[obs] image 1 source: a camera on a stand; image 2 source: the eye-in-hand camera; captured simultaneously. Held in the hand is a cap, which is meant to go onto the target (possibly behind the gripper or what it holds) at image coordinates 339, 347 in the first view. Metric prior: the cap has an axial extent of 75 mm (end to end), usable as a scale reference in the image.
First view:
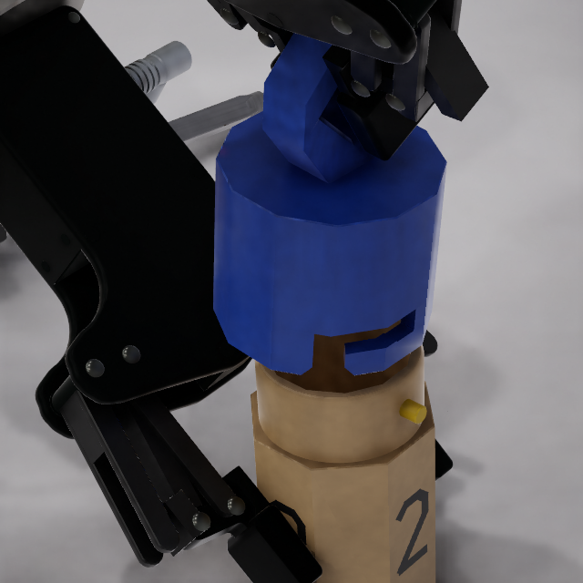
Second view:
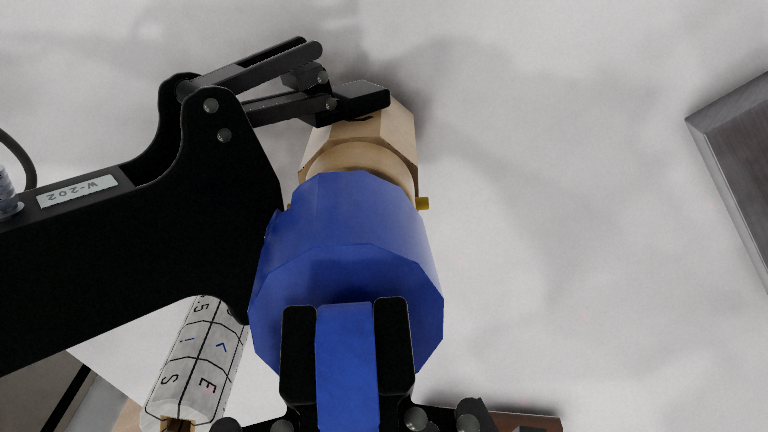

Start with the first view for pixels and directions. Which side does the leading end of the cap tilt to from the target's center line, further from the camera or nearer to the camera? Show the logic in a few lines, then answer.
Leading end at (322, 310)
50 mm back along its center line: (333, 123)
If it were straight, that would be at (314, 119)
The difference has a component of 3.6 px nearer to the camera
At about 2.4 px/mm, that's 3.6 / 2.4 = 1.5 mm
Its tail end leans asin(1.5 / 50) = 2° that way, so its leading end points further from the camera
Answer: Further
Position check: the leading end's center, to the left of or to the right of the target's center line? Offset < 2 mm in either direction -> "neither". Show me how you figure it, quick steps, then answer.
Leading end at (322, 310), target at (339, 347)
Gap along the axis ≈ 10.1 mm
Pushed straight on, it lands at (324, 346)
Its miss has a component of 14.7 px to the left
Scale that way ≈ 4.36 px/mm
Offset = 14.7 / 4.36 = 3.4 mm
Answer: Left
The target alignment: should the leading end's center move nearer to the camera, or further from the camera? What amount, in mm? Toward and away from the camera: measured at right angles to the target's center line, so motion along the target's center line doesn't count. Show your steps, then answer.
The first view: leading end at (322, 310), target at (339, 347)
The second view: leading end at (346, 240), target at (356, 218)
Let g be the gap along the axis, d the offset away from the first view's camera, and s the offset to the right in the first view
s ≈ -3.4 mm
In the first view it looks 8.5 mm out along the axis: 0.8 g + 0.6 d = 8.5
In the second view it looks 7.2 mm out along the axis: 0.52 g - 0.53 d - 0.67 s = 7.2
Solving: g = 10.1 mm, d = 0.7 mm
Answer: 0.7 mm nearer
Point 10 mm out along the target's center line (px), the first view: (337, 312)
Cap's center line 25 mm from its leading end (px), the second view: (347, 288)
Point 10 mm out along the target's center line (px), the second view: (355, 235)
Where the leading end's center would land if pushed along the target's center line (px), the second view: (348, 223)
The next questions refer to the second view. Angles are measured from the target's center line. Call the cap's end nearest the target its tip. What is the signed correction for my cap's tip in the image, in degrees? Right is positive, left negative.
4°
